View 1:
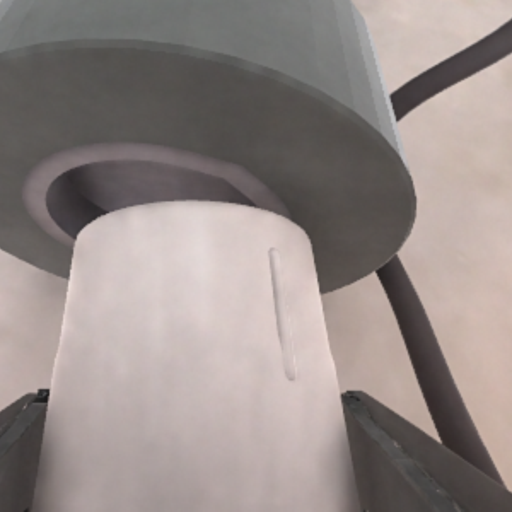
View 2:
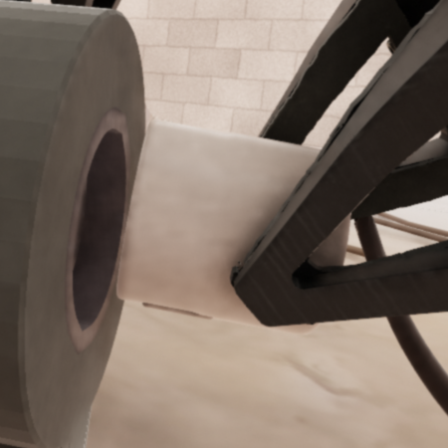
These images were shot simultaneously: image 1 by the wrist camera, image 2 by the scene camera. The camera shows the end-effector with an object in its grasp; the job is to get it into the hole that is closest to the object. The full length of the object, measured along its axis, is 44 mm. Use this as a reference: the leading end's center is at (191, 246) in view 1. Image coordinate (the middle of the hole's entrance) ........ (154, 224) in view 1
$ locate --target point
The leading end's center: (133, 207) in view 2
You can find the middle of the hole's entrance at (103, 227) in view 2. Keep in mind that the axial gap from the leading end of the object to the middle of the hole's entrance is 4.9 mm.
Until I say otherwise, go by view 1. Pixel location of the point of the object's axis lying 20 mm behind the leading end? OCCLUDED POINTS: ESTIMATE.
(192, 376)

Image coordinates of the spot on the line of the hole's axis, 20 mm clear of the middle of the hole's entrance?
(135, 335)

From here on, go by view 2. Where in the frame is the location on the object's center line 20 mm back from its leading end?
(219, 224)

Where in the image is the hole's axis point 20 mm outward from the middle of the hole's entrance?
(193, 240)

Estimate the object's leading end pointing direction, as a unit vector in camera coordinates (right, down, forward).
[-0.98, -0.19, 0.01]

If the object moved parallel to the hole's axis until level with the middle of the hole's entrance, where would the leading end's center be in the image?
(112, 205)

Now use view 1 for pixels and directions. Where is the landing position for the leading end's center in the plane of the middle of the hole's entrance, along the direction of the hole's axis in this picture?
(194, 222)

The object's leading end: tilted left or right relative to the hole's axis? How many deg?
7° left

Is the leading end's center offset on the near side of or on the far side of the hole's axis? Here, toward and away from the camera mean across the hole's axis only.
Near side

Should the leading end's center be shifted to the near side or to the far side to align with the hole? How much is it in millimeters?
3.6 mm to the far side

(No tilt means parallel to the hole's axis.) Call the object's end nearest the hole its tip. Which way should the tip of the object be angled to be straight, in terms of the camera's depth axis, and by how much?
Away from the camera, 5°

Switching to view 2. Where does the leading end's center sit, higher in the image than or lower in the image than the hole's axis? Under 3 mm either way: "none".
Higher

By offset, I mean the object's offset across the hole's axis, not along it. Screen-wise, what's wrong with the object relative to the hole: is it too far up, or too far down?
It's too far up on the screen.
